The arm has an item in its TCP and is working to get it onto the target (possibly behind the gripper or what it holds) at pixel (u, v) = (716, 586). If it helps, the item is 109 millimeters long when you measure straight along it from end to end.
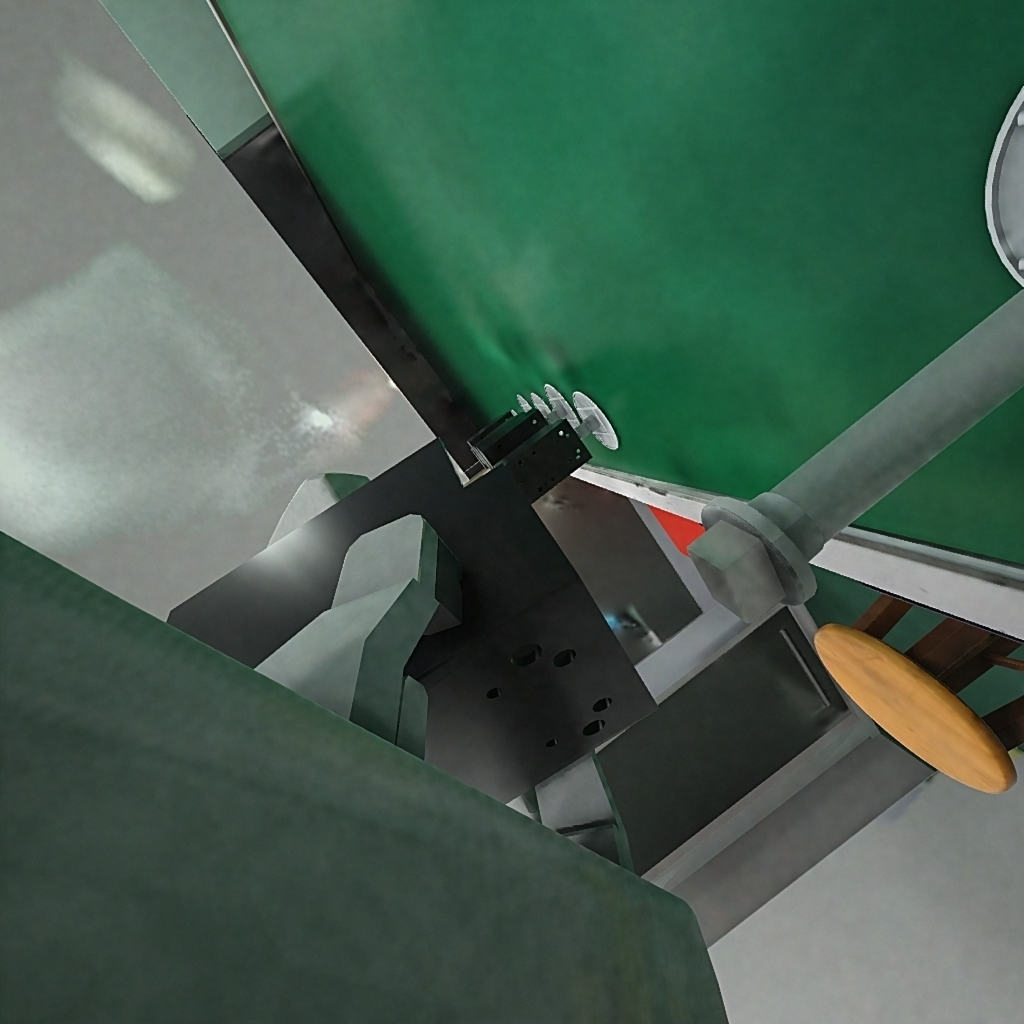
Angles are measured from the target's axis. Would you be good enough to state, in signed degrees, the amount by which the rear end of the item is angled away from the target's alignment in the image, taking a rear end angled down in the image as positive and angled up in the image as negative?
-5°
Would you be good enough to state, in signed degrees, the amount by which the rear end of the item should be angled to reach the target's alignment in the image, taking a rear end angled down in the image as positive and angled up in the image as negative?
+5°
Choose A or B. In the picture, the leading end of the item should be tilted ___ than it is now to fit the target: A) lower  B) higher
B
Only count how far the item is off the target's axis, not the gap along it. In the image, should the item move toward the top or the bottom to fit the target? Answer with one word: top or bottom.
bottom
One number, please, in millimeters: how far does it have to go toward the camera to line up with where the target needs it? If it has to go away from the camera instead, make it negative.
+8 mm
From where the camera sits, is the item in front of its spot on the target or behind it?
behind
